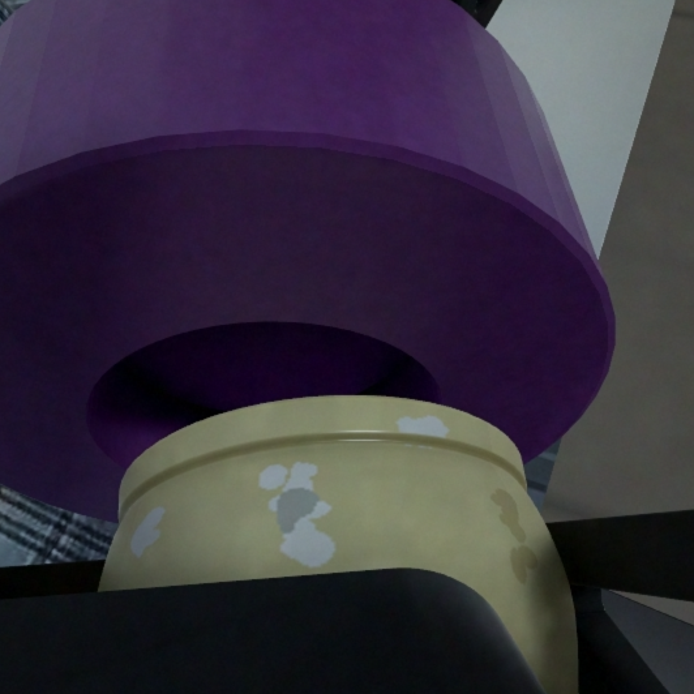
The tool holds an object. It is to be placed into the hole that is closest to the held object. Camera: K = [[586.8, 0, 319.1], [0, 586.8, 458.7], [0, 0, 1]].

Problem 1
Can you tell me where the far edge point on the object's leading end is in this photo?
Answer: [319, 551]

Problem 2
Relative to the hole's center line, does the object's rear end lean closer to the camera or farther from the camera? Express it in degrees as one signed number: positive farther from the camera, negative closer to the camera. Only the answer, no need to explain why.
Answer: 0

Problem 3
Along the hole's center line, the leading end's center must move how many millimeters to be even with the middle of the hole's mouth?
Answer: 22.7 mm

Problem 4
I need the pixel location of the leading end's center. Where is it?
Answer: [322, 494]

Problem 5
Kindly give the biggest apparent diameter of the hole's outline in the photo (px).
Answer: 357

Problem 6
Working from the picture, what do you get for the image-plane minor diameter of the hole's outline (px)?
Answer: 176

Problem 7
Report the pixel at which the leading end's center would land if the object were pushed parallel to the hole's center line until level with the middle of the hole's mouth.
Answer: [314, 390]

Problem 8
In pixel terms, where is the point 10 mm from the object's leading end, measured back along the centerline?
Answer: [326, 546]

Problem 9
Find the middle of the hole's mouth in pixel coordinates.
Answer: [270, 433]

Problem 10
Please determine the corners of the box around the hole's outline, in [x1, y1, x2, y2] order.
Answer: [85, 321, 443, 499]

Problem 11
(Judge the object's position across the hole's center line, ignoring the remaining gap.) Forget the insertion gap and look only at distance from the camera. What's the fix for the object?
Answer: Move it away from the camera.

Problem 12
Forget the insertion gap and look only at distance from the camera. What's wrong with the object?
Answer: Too close to the camera.

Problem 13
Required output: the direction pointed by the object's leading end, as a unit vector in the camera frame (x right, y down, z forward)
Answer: [-0.07, -0.90, 0.44]
